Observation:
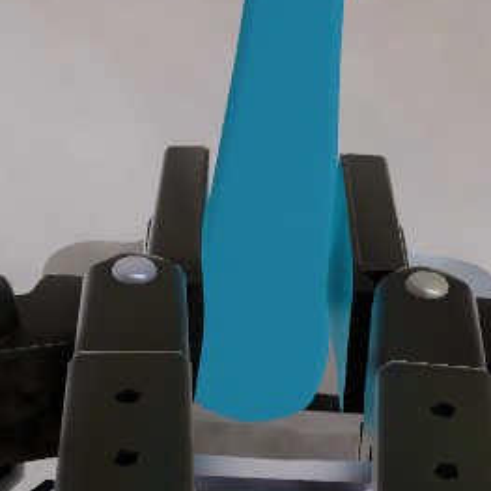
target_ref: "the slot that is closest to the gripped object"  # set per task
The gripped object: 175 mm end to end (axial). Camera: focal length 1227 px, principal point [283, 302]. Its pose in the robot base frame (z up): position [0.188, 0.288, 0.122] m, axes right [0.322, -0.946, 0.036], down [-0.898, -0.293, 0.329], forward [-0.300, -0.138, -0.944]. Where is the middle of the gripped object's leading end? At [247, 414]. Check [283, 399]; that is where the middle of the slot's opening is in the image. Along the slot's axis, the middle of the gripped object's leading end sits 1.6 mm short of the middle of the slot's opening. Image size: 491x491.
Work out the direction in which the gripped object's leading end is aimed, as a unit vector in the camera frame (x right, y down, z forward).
[-0.10, 0.83, 0.55]
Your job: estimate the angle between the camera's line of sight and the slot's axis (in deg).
67
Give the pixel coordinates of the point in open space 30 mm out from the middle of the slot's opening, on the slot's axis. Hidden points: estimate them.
[300, 239]
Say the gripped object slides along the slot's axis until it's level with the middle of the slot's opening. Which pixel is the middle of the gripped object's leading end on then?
[246, 423]
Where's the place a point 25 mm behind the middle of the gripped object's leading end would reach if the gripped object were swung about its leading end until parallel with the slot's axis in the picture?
[261, 275]
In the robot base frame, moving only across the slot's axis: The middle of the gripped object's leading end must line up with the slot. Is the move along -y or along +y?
-y
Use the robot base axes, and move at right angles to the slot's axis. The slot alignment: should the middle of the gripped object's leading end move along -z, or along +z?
-z
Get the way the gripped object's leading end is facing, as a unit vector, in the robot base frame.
[-0.94, -0.22, -0.25]
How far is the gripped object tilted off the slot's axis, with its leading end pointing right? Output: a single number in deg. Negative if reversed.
-1
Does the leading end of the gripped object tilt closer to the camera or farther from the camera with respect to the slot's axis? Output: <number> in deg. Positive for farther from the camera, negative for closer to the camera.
14
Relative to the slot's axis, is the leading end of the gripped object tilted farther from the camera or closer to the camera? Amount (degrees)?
14° farther
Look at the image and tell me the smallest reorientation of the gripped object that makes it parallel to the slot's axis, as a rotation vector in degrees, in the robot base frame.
[-3, 14, 0]
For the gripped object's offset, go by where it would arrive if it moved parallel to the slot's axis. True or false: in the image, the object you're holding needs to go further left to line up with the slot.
False
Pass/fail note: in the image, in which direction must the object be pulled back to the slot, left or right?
Right
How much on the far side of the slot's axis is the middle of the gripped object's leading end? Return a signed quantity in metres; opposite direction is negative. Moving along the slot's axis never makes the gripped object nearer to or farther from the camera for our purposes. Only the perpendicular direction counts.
-0.0118
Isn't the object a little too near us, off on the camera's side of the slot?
Yes
